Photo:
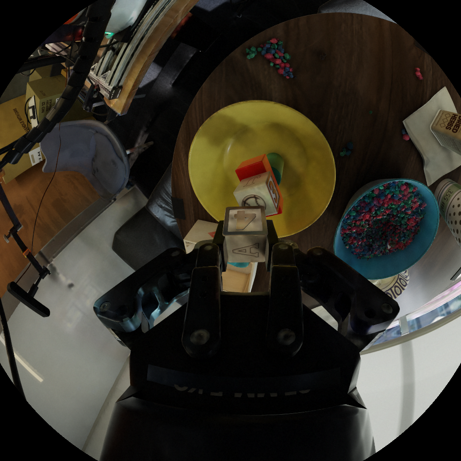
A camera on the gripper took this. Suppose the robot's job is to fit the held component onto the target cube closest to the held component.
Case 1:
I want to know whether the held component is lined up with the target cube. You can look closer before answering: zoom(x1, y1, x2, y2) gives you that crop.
zoom(210, 170, 320, 280)
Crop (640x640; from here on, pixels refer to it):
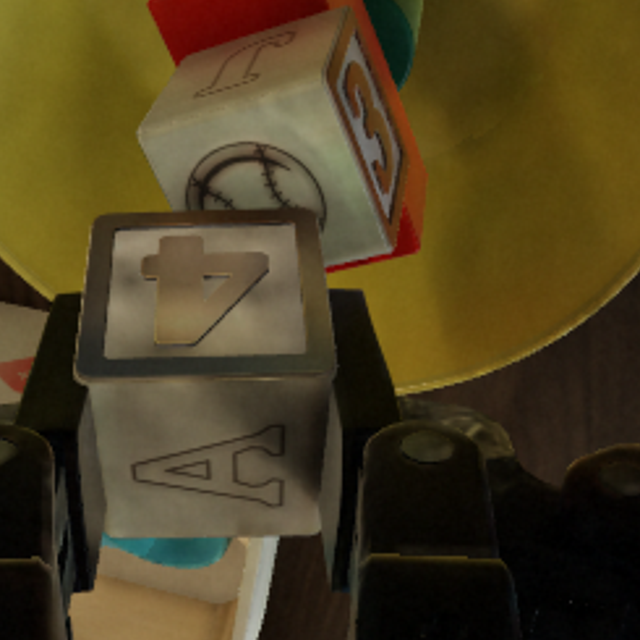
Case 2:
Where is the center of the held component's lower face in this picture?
[209, 296]
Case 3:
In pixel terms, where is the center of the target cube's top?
[264, 194]
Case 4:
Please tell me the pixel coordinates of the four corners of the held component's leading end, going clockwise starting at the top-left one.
[92, 212], [316, 203], [311, 370], [115, 376]
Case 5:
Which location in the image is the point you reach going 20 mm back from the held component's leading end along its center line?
[209, 400]
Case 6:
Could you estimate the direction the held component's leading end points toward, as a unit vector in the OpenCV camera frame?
[0.06, -0.69, 0.72]
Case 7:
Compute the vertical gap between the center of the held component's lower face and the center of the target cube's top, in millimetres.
15
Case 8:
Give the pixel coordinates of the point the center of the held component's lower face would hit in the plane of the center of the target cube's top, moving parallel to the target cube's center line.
[233, 237]
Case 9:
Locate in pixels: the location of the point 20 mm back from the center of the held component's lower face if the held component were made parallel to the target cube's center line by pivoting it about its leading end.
[170, 387]
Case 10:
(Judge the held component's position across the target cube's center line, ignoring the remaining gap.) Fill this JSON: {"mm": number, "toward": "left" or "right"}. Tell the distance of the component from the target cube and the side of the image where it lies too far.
{"mm": 2, "toward": "left"}
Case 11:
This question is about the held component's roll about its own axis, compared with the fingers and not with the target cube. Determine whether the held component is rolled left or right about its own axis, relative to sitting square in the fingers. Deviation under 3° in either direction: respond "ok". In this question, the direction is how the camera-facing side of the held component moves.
ok
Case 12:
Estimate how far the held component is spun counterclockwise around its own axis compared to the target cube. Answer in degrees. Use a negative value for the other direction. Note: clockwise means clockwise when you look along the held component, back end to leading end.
-22
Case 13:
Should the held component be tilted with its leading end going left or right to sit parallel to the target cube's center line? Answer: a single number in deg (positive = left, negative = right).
-15
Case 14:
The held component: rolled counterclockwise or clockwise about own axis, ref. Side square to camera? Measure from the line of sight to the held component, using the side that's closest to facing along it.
counterclockwise
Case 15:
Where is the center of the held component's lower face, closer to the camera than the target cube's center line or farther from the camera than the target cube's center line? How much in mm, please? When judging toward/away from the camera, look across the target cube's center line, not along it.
9 mm farther
